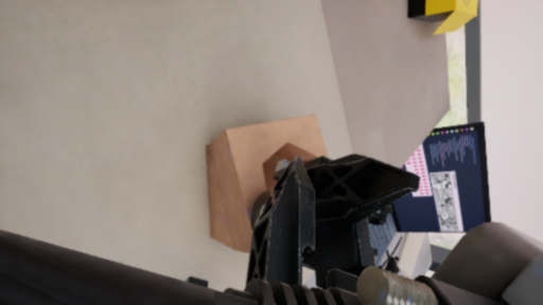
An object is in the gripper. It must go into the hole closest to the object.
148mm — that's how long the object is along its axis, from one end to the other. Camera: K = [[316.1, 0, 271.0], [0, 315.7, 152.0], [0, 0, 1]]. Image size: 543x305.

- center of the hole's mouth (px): [294, 178]
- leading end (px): [279, 218]
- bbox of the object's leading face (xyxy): [250, 187, 306, 251]
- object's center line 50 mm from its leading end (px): [314, 215]
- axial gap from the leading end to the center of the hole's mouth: 2.8 mm
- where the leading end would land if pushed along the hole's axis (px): [277, 218]
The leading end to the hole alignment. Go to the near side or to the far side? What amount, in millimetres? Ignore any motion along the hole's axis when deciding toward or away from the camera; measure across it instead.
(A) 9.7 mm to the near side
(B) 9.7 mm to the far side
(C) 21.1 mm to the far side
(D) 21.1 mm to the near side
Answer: C
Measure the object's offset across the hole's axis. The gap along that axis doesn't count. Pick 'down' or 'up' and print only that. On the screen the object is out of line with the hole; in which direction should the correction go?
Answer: up
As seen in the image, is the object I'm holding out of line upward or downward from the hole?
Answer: downward
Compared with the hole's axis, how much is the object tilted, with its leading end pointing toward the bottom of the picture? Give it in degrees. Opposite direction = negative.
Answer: +1
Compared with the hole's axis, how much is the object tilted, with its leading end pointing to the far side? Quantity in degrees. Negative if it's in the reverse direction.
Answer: 0
